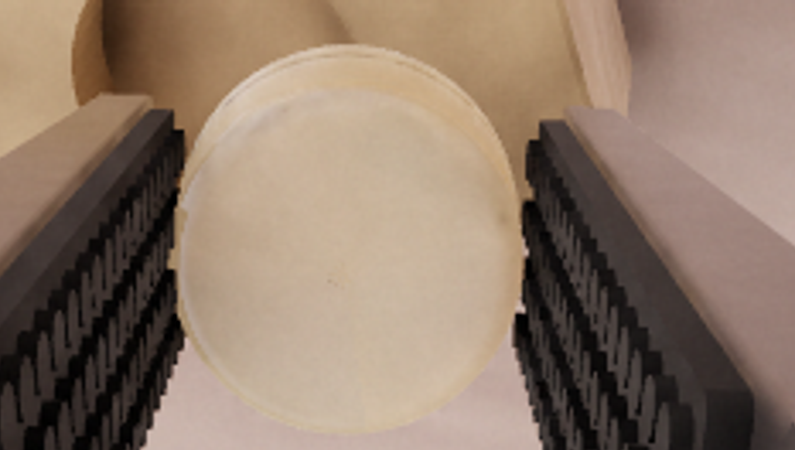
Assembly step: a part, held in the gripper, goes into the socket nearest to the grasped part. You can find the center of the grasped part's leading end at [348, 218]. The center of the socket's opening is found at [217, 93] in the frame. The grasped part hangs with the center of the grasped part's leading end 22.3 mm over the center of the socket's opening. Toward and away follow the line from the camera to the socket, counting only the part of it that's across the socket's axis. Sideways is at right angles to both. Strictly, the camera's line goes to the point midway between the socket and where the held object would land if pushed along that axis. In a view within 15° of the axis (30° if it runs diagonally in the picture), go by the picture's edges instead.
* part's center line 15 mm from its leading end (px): [345, 268]
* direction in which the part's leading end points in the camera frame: [0.02, -0.50, 0.87]
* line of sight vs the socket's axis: 29°
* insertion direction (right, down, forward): [0.18, -0.68, 0.71]
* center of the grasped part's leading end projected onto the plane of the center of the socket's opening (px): [387, 108]
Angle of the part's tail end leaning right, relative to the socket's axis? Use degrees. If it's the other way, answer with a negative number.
3
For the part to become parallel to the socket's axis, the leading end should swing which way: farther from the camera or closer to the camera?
closer
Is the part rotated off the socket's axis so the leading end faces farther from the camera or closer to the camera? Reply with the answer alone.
farther
